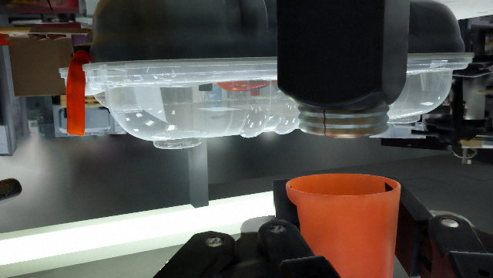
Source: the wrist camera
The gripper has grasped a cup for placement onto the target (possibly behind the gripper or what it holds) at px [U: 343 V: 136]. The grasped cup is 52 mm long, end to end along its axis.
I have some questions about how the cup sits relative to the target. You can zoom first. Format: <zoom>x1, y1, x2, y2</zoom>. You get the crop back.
<zoom>210, 28, 460, 278</zoom>
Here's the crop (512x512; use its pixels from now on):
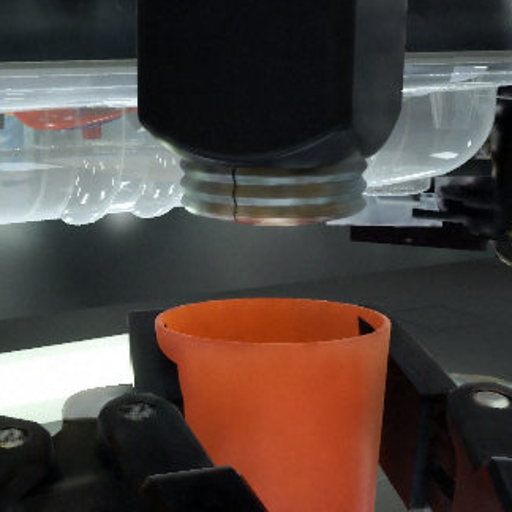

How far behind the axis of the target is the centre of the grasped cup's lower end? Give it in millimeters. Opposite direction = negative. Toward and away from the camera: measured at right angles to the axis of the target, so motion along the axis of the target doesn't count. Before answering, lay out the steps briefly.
Leading end at [269, 315], target at [272, 222]
Gap along the axis ≈ 17.1 mm
Pushed straight on, it lands at [270, 220]
Its miss has a component of 1.8 px away from the viewer
Scale that way ≈ 0.93 px/mm
Offset = 1.8 / 0.93 = 1.9 mm
=> 1.9

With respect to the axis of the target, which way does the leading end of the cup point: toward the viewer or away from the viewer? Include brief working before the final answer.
Leading end at [269, 315]
30 mm back along its center line: [274, 480]
If it were straight, that would be at [266, 474]
The difference has a component of 5.9 px toward the viewer
At about 2.5 px/mm, that's 5.9 / 2.5 = 2.4 mm
Its tail end leans asin(2.4 / 30) = 5° that way, so its leading end points away from the viewer
=> Away

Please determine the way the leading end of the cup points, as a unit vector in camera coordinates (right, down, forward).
[-0.05, -1.00, -0.08]
